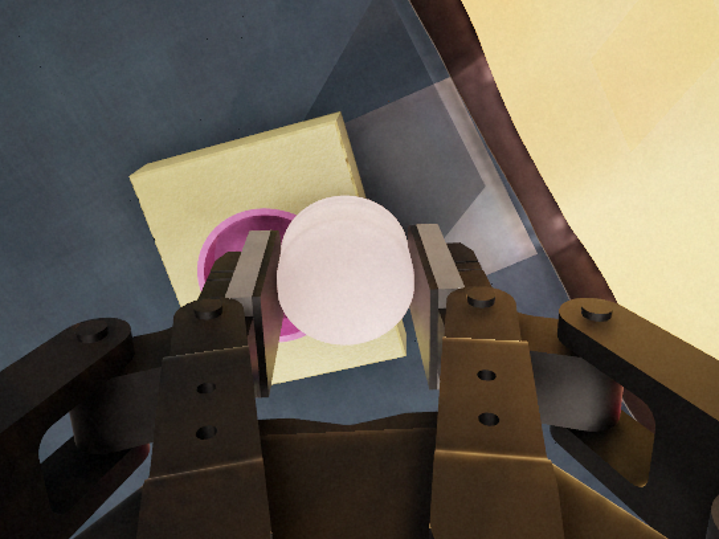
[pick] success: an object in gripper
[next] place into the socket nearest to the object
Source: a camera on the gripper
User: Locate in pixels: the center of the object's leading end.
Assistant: (344, 255)

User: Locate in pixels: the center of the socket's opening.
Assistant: (269, 277)

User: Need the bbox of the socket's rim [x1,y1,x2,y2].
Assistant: [204, 215, 334, 336]

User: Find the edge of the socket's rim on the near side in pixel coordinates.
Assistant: (289, 219)

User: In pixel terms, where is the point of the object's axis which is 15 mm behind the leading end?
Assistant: (345, 283)

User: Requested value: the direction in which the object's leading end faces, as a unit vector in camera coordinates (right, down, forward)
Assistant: [-0.04, -0.34, 0.94]

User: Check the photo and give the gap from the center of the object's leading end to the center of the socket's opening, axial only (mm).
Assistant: 3.1 mm

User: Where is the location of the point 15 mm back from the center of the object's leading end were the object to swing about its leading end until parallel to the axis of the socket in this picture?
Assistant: (339, 280)

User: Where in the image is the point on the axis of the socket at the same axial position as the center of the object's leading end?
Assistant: (266, 282)

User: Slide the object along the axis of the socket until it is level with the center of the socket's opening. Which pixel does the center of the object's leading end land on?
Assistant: (345, 250)

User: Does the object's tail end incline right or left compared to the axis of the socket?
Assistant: right

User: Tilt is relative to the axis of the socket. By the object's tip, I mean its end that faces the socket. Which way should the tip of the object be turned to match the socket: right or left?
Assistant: Right

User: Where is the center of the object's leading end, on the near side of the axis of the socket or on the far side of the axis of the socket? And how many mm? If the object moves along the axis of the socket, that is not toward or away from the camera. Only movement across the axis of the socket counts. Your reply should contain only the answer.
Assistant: near side, 14.3 mm

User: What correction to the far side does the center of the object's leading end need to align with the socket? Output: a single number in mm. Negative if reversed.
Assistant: 14.3

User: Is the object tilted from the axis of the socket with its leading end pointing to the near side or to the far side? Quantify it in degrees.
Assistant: 0°

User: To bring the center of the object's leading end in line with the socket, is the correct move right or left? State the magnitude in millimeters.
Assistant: left, 16.3 mm

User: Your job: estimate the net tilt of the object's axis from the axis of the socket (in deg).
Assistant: 6°
